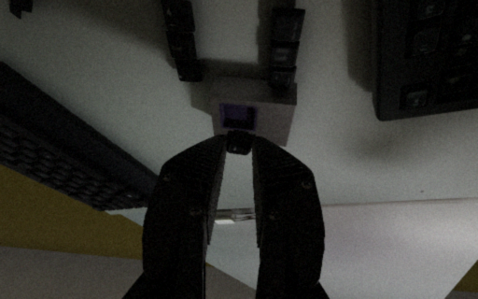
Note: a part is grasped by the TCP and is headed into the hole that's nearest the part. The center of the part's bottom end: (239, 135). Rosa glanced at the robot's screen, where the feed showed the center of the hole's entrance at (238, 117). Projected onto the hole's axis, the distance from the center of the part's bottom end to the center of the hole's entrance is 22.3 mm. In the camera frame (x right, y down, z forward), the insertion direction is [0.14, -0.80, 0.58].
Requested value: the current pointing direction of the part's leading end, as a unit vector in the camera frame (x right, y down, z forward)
[0.03, -0.77, 0.64]

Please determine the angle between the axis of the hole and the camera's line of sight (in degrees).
48 degrees

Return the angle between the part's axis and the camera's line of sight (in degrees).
47 degrees

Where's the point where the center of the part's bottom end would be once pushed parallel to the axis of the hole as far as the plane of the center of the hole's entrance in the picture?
(244, 111)

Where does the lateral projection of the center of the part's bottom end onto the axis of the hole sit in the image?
(233, 141)

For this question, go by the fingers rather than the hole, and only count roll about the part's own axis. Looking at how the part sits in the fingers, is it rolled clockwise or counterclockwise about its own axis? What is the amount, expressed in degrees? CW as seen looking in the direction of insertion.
Clockwise, 9 degrees

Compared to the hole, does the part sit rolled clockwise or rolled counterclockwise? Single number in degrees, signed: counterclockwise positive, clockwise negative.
-10

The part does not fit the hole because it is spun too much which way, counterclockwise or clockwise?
clockwise

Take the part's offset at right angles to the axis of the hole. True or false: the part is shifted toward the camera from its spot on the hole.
True

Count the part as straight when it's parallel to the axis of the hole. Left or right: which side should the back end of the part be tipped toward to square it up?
Left

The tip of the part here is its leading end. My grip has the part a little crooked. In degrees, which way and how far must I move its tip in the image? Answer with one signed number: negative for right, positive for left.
-6°

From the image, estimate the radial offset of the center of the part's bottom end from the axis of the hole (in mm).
8.5 mm
